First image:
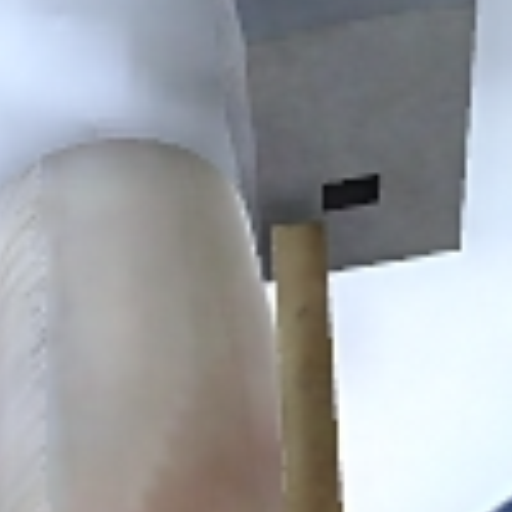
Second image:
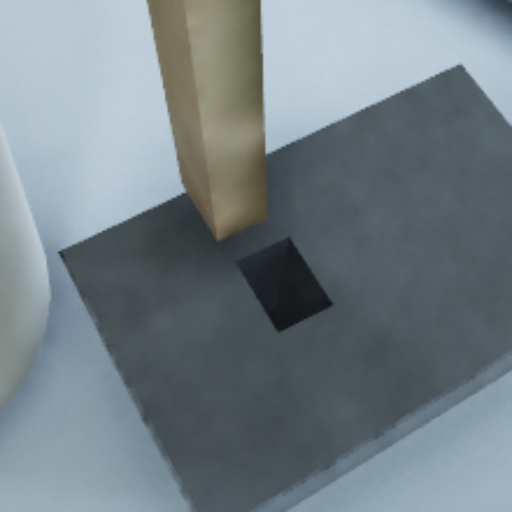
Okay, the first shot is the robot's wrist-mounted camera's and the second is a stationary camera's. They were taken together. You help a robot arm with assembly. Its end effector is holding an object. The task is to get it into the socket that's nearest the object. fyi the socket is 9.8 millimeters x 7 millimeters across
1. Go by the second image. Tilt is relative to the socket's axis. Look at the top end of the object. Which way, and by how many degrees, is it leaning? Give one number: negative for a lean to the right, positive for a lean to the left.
+5°

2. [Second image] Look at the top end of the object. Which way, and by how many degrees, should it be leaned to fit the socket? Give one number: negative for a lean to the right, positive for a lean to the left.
-5°

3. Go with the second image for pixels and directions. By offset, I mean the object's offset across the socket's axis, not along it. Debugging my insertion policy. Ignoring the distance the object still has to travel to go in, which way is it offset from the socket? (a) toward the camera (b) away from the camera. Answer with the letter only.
b

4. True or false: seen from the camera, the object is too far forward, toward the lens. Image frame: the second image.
False

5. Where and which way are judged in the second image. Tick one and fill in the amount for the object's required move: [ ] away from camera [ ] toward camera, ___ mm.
Toward camera, 6.9 mm

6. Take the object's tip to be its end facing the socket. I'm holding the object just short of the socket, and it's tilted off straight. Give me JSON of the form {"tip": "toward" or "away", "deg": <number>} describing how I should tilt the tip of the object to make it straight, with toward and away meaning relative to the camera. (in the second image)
{"tip": "away", "deg": 7}

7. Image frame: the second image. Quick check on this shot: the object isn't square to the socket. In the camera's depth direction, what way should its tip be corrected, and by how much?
Away from the camera, 7°

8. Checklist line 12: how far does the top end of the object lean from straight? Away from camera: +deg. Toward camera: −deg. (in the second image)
7°

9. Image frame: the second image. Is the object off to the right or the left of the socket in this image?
The left

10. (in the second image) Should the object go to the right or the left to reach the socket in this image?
The right
